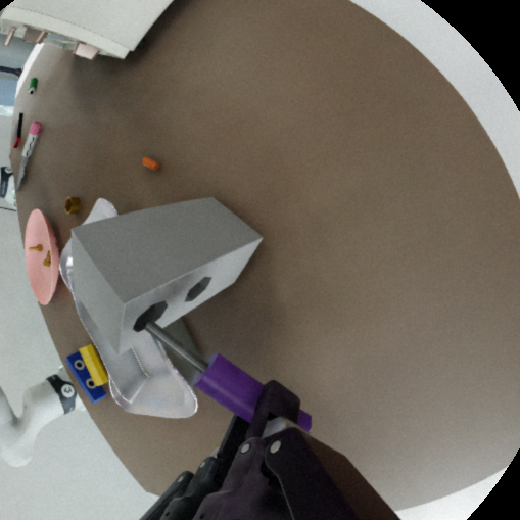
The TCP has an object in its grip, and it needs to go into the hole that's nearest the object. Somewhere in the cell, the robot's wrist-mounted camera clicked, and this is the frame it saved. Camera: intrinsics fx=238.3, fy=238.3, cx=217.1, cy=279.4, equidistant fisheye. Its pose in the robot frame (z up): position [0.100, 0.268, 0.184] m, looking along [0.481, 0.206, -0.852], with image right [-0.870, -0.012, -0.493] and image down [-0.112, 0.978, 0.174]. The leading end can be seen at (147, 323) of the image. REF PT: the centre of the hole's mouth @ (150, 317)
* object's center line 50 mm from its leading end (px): (227, 384)
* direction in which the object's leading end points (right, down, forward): [-0.79, -0.61, 0.04]
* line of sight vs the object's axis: 81 degrees
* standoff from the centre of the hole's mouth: 4.1 mm
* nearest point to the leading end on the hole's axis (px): (155, 322)
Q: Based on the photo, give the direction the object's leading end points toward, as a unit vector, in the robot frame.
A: [0.77, -0.58, 0.25]
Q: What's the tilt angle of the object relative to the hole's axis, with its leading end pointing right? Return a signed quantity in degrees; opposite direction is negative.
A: -10
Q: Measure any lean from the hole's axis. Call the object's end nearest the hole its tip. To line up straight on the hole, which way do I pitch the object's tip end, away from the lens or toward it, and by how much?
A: Away from the lens, 11°
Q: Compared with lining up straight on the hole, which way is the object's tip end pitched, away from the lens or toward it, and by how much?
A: Toward the lens, 11°
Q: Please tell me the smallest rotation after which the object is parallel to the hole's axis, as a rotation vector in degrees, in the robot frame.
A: [9, 12, 1]
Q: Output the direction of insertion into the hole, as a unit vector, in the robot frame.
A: [0.81, -0.59, 0.00]
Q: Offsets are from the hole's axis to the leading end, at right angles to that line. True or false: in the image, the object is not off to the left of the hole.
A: False
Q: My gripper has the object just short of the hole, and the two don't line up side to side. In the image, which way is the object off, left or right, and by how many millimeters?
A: Left, 3.6 mm
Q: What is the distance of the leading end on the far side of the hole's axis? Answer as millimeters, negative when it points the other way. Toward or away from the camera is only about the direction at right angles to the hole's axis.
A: -7.2
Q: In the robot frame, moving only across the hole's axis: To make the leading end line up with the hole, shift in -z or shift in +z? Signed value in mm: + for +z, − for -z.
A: -7.5
